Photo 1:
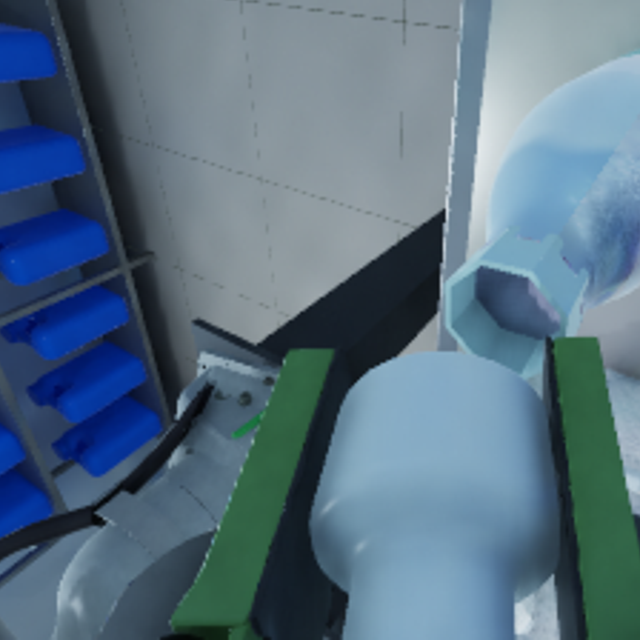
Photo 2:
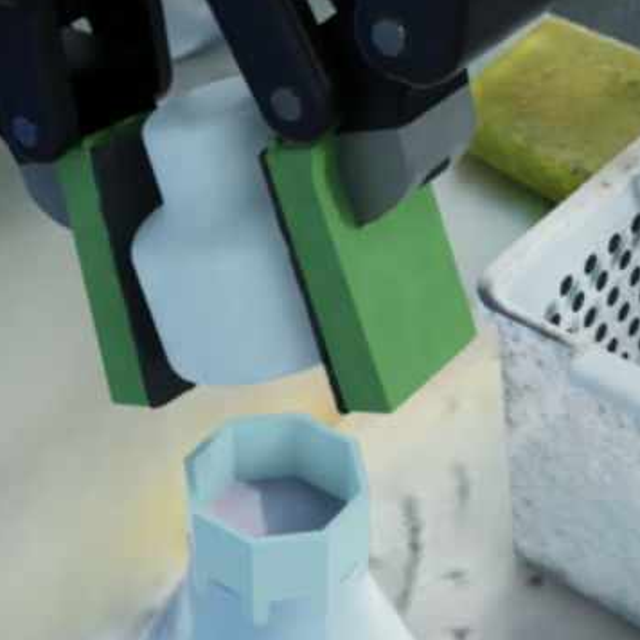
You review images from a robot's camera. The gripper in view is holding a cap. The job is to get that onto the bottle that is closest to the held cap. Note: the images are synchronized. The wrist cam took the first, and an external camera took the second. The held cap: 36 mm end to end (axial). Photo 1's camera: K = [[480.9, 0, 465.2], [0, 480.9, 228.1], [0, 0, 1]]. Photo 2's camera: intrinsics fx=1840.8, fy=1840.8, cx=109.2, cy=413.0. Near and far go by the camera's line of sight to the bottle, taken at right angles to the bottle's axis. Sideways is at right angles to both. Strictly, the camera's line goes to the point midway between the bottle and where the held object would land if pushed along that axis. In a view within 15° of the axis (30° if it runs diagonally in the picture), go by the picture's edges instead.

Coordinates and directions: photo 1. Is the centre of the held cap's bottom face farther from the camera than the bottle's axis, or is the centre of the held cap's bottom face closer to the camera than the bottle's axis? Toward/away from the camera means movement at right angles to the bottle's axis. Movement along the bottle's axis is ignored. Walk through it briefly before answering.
Photo 1: leading end at (444, 425), bottle at (501, 322)
Photo 2: leading end at (286, 330), bottle at (276, 474)
Let g be the gap along the axis, d the offset away from photo 1's camera, and s the offset to the right in photo 1
s ≈ 2.1 mm
In photo 1 it looks 19.5 mm out along the axis: 0.65 g + 0.76 d - 0.01 s = 19.5
In photo 2 it looks 1.5 mm across the axis (right is positive): 0.88 d - 0.48 s = 1.5
Solving: g = 26.7 mm, d = 2.8 mm
So: Farther
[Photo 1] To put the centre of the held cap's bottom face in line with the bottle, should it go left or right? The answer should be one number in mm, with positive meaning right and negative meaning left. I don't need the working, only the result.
-2.1
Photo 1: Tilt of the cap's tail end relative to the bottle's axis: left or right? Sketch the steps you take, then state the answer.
Leading end at (444, 425)
20 mm back along its center line: (435, 551)
If it were straight, that would be at (374, 532)
The difference has a component of 62.4 px right
At about 7.85 px/mm, that's 62.4 / 7.85 = 7.9 mm
Its tail end leans asin(7.9 / 20) = 23° that way, so its leading end points left
So: Right
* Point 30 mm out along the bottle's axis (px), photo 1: (430, 423)
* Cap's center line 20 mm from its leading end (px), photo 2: (241, 206)
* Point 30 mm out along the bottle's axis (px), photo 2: (276, 327)
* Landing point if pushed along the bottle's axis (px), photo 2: (286, 460)
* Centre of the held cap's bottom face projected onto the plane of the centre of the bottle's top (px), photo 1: (504, 336)
